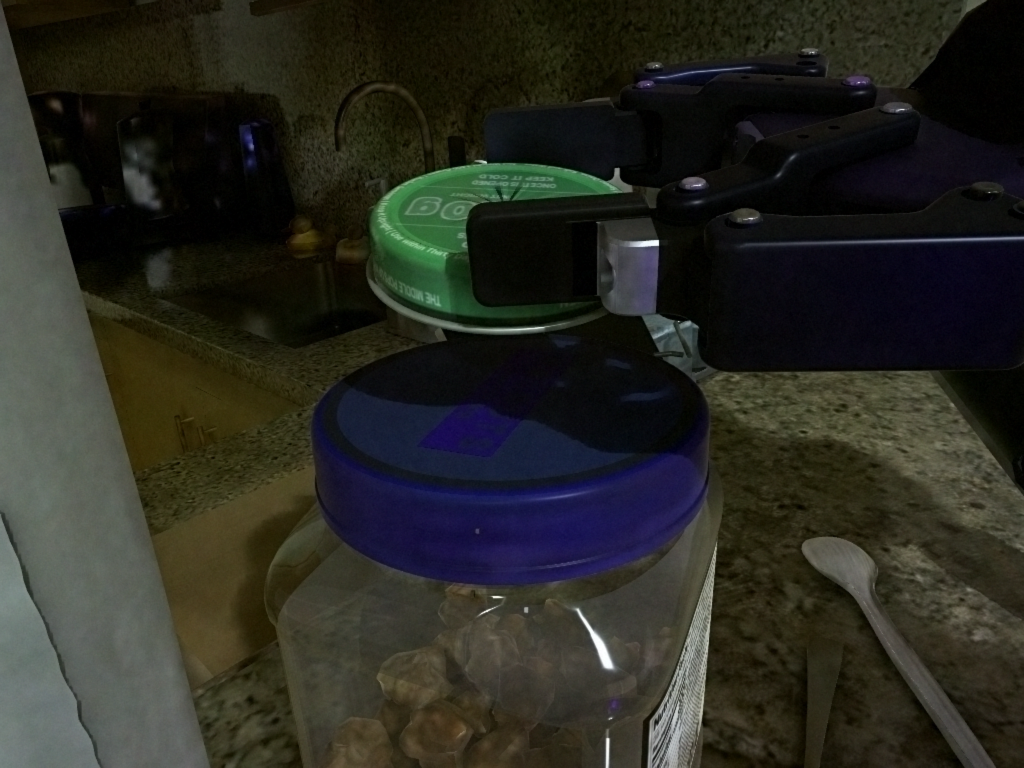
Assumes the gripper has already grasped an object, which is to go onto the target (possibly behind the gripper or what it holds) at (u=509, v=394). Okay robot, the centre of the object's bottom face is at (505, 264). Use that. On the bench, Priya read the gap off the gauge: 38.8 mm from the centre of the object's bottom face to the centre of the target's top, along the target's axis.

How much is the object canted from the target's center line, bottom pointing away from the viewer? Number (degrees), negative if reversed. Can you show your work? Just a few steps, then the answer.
Bottom at (505, 264)
10 mm back along its center line: (505, 229)
If it were straight, that would be at (504, 227)
The difference has a component of 1.6 px toward the viewer
At about 0.74 px/mm, that's 1.6 / 0.74 = 2.2 mm
Its upper end leans asin(2.2 / 10) = 13° that way, so its bottom points away from the viewer
So: 13
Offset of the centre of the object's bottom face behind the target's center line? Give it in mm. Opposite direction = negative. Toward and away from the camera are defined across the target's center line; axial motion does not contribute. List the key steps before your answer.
Bottom at (505, 264), target at (509, 394)
Gap along the axis ≈ 38.8 mm
Pushed straight on, it lands at (510, 394)
Its miss has a component of 0.3 px toward the viewer
Scale that way ≈ 1.37 px/mm
Offset = 0.3 / 1.37 = 0.2 mm
So: -0.2
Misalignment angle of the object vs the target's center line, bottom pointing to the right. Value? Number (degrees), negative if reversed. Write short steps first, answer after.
Bottom at (505, 264)
10 mm back along its center line: (505, 229)
If it were straight, that would be at (504, 227)
The difference has a component of 1.0 px to the right
At about 3.77 px/mm, that's 1.0 / 3.77 = 0.3 mm
Its upper end leans asin(0.3 / 10) = 2° that way, so its bottom points to the left
So: -2
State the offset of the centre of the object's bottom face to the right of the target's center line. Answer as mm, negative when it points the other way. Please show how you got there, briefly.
Bottom at (505, 264), target at (509, 394)
Gap along the axis ≈ 38.8 mm
Pushed straight on, it lands at (510, 394)
Its miss has a component of 1.4 px to the right
Scale that way ≈ 3.42 px/mm
Offset = 1.4 / 3.42 = 0.4 mm
So: 0.4
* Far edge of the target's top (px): (506, 332)
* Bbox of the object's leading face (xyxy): [367, 210, 643, 336]
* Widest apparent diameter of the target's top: 397 px
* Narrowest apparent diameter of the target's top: 162 px
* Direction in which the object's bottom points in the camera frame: [0.00, 0.81, 0.58]
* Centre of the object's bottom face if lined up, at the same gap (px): (504, 263)
